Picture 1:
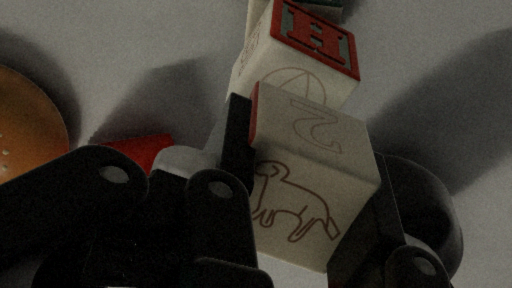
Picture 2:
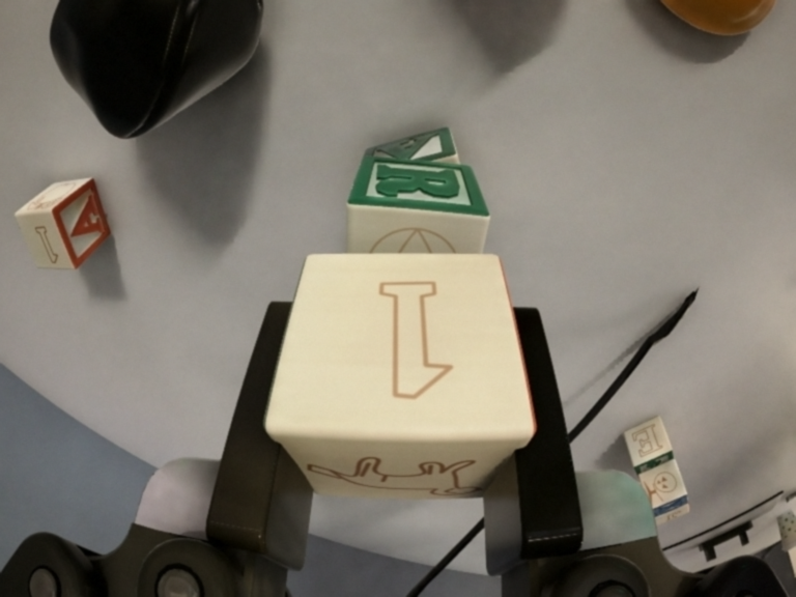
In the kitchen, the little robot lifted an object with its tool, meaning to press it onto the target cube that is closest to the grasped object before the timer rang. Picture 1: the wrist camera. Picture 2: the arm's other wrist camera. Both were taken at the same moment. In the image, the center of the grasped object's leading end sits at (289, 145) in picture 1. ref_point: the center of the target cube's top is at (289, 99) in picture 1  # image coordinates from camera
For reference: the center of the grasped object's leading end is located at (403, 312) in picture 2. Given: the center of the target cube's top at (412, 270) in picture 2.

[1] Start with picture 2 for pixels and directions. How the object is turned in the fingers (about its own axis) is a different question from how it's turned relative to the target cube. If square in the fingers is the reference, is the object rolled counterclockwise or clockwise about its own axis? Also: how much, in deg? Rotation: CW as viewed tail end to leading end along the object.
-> Counterclockwise, 1°
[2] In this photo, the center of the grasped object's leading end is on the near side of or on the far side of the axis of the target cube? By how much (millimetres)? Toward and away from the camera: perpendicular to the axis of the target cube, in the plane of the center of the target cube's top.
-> Near side, 3.0 mm
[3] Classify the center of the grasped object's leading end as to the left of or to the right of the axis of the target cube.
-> Left
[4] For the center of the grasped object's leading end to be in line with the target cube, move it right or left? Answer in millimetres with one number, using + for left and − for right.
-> -1.6
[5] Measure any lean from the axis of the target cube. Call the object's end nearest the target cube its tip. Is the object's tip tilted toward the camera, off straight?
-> Yes.
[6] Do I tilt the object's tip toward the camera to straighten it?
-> No.
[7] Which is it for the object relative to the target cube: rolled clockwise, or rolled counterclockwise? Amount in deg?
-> Counterclockwise, 5°
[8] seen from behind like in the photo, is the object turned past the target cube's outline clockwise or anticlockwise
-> anticlockwise
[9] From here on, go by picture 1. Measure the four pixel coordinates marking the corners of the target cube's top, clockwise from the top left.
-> (269, 33), (363, 81), (307, 156), (220, 116)
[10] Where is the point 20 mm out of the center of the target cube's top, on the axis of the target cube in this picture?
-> (288, 140)
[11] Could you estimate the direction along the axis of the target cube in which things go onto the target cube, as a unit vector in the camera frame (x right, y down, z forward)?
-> [0.07, -0.59, 0.80]
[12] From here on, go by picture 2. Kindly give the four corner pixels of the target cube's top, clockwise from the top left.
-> (345, 201), (492, 214), (466, 325), (346, 316)
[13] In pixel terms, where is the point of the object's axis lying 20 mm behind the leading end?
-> (400, 412)
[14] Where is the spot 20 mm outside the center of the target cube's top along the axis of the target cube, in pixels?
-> (411, 334)
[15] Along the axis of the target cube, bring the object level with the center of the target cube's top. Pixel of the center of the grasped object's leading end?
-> (405, 258)
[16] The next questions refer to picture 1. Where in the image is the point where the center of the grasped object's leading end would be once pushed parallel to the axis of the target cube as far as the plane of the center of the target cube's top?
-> (290, 109)
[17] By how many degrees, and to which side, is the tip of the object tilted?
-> 3° to the left
